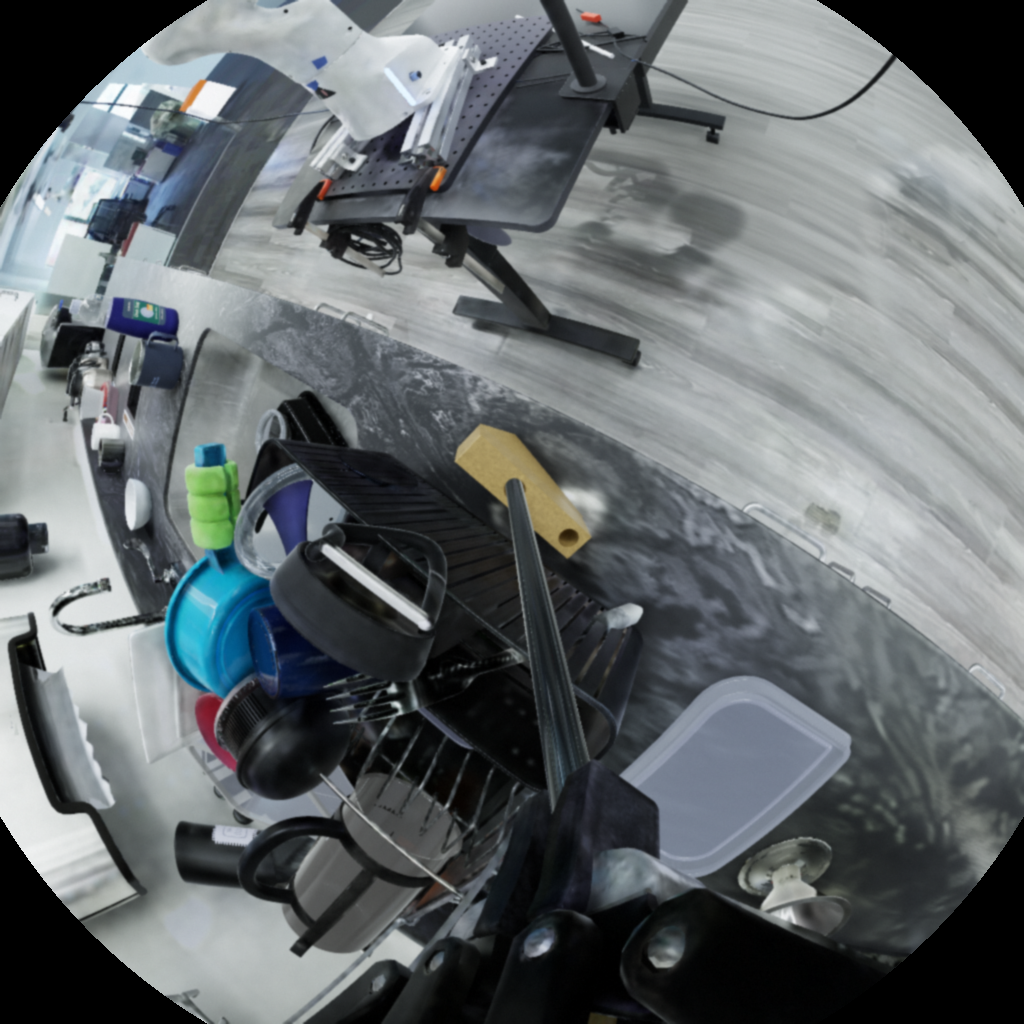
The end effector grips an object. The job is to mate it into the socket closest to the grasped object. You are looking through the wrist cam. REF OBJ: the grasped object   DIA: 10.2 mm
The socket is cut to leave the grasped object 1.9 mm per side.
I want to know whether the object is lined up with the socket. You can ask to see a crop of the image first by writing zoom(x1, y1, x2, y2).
zoom(450, 410, 550, 510)
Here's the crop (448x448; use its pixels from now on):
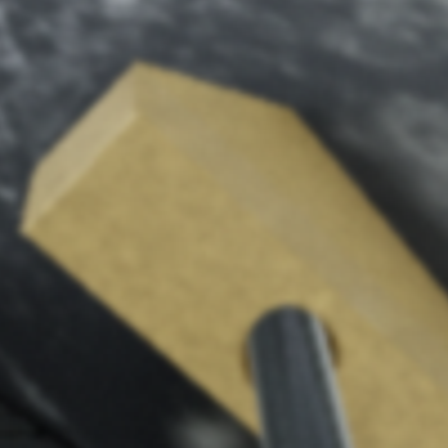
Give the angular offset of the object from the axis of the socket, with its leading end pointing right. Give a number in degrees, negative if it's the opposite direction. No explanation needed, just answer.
0
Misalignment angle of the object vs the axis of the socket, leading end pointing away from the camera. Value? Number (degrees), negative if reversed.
0
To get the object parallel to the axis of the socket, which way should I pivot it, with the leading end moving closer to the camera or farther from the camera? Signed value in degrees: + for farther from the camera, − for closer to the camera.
0
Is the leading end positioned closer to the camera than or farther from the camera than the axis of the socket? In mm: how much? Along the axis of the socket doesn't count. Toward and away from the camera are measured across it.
closer, 6.9 mm
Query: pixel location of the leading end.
(286, 341)
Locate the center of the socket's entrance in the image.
(290, 358)
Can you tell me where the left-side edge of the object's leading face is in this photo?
(249, 348)
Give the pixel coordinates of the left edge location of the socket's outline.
(241, 367)
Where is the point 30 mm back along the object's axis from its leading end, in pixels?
(303, 428)
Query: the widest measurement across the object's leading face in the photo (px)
76 px
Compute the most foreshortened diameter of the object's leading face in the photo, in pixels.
71 px
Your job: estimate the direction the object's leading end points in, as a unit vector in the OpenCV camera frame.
[-0.06, -0.40, 0.91]
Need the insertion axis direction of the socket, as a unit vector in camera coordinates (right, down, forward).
[-0.06, -0.41, 0.91]
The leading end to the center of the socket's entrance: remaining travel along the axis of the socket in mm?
11.3 mm
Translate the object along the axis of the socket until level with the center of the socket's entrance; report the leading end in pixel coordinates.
(281, 312)
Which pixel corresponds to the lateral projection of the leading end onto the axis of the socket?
(296, 388)
